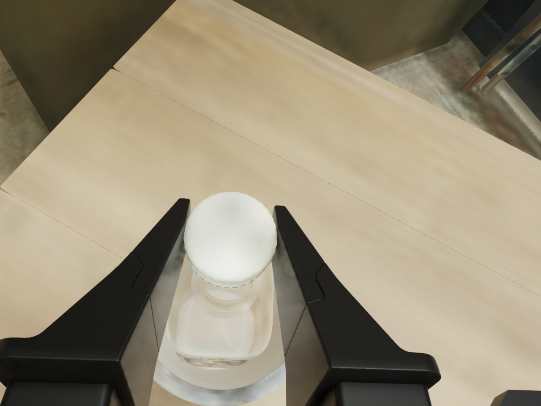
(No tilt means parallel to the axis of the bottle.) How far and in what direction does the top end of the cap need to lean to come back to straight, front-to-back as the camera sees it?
7° away from the camera
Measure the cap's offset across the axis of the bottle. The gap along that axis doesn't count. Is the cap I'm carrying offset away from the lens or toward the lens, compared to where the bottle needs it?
It's offset away from the lens.
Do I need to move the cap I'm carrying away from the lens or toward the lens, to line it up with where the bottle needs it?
I need to move it toward the lens.
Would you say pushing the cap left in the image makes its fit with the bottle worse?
Yes
